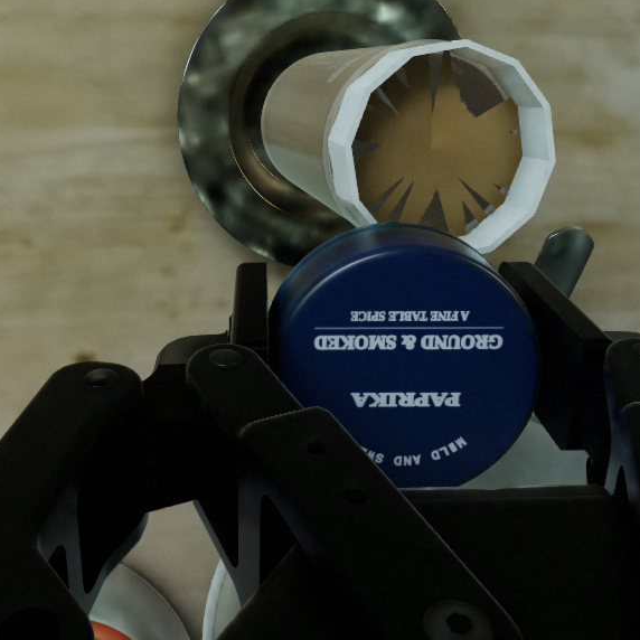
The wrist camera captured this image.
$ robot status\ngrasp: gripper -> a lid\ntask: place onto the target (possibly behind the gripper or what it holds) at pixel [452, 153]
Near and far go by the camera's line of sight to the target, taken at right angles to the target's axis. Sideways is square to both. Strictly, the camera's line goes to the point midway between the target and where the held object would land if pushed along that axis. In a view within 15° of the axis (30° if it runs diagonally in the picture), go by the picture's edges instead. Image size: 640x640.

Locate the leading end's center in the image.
(389, 345)
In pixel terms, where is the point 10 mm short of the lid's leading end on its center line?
(399, 365)
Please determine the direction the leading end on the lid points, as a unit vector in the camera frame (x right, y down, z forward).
[-0.01, -0.22, 0.97]
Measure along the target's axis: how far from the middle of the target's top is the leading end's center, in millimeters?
4.8 mm
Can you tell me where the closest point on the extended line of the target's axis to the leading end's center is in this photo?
(462, 155)
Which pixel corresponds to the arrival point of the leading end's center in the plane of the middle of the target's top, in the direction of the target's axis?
(382, 337)
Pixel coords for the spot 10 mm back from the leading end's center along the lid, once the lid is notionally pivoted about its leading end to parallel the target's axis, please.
(407, 362)
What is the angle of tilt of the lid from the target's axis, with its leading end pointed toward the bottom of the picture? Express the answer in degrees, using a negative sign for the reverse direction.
-7
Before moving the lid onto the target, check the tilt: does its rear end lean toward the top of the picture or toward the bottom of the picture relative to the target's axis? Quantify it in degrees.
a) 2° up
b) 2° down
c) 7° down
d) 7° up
c
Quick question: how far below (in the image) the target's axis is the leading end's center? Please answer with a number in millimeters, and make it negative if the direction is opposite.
+40.2
